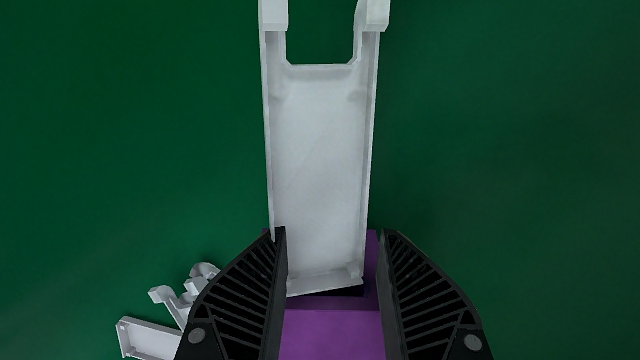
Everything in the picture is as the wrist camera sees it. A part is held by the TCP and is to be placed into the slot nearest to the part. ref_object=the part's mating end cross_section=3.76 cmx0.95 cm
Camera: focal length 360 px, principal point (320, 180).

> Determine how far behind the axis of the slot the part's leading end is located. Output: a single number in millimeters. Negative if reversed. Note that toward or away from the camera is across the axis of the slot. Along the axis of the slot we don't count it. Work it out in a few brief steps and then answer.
Leading end at (319, 283), slot at (319, 286)
Gap along the axis ≈ 3.9 mm
Pushed straight in, it lands at (319, 291)
Its miss has a component of 4.3 px toward the viewer
Scale that way ≈ 1.6 px/mm
Offset = 4.3 / 1.6 = 2.7 mm
So: -2.7
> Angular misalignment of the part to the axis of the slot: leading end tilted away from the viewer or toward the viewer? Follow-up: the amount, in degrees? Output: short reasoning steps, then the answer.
If it were straight, the part would be seen about 51° from end-on
It's seen about 51° from end-on
Its tail end leans 51 - 51 = 0°
So: 0 deg
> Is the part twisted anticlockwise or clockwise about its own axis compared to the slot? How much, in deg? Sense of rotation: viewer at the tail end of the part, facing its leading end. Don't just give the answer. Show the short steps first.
Across its leading end, its midline runs from (273, 291) to (362, 276)
Matched to the slot, that would run from (273, 283) to (365, 284)
So it's rolled about 15° anticlockwise
So: 15 deg anticlockwise
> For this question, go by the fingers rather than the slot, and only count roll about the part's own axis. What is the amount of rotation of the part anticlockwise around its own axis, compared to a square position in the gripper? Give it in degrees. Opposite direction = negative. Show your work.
Across its leading end, its midline runs from (273, 291) to (362, 276)
Square in the fingers, that would run from (273, 282) to (365, 284)
So it's rolled about 17° anticlockwise
So: 17
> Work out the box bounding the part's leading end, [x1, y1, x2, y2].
[272, 269, 363, 298]
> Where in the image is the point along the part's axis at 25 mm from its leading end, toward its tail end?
(320, 231)
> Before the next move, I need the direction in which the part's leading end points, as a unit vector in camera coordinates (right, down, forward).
[-0.01, 0.92, 0.40]
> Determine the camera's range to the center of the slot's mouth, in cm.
15.9 cm
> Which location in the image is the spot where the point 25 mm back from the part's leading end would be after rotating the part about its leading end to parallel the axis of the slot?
(320, 231)
